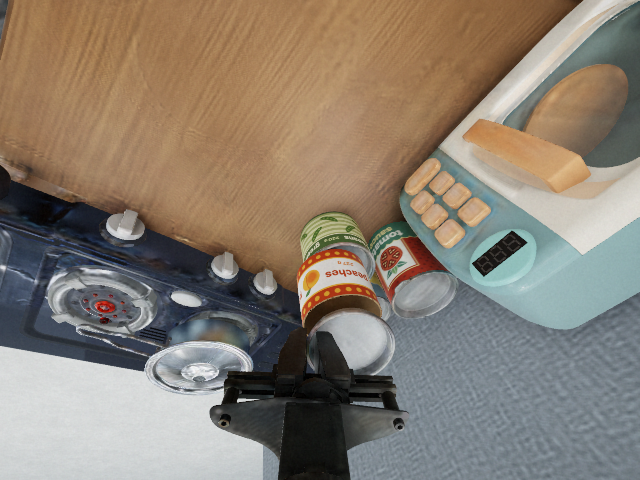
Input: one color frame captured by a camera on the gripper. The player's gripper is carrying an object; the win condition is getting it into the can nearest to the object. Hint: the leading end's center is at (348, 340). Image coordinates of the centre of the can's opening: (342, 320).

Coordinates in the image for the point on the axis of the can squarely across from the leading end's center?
(347, 340)
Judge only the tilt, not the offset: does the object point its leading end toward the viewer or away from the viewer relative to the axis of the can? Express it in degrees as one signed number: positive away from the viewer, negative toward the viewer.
16
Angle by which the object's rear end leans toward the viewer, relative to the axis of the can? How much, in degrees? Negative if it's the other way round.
16
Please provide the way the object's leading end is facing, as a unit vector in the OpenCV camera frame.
[-0.06, -0.38, 0.92]
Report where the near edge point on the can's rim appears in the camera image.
(336, 296)
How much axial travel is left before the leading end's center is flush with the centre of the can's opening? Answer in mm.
18 mm
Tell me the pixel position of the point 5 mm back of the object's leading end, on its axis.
(349, 345)
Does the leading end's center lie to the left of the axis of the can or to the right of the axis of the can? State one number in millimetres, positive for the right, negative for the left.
1
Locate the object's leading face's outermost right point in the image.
(387, 331)
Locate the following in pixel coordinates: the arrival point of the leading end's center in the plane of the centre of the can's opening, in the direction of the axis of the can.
(343, 321)
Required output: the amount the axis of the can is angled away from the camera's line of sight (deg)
55
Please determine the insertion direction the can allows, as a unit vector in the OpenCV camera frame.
[-0.15, -0.60, 0.78]
